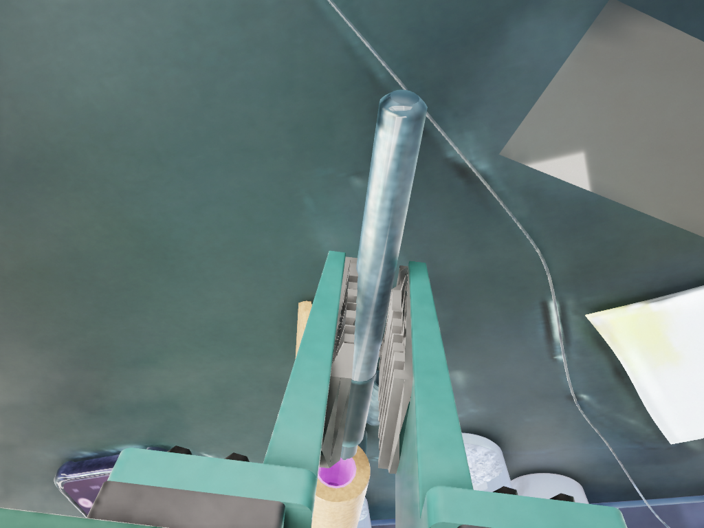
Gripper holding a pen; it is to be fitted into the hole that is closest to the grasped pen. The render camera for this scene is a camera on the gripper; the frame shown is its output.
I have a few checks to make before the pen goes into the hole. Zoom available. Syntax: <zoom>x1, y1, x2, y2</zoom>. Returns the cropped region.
<zoom>250, 390, 380, 520</zoom>
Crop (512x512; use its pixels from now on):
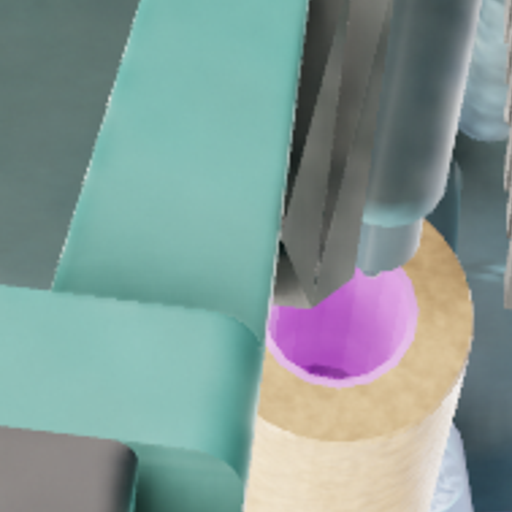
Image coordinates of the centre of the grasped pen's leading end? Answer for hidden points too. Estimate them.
[370, 271]
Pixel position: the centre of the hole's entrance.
[337, 309]
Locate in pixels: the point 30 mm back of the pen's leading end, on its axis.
[407, 47]
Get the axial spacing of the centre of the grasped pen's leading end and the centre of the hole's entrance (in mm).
6 mm
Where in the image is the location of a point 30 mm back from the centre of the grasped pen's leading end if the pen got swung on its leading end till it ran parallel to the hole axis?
[406, 77]
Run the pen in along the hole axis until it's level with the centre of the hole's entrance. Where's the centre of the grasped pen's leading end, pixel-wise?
[363, 307]
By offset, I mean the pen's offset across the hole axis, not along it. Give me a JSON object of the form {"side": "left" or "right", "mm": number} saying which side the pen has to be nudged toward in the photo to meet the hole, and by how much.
{"side": "left", "mm": 2}
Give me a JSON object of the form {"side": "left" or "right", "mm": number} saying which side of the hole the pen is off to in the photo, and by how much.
{"side": "right", "mm": 2}
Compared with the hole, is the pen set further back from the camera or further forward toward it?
Further back
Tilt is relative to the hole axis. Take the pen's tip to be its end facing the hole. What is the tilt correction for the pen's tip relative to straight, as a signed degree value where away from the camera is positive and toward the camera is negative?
+5°
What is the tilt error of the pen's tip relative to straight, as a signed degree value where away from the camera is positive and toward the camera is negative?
-5°
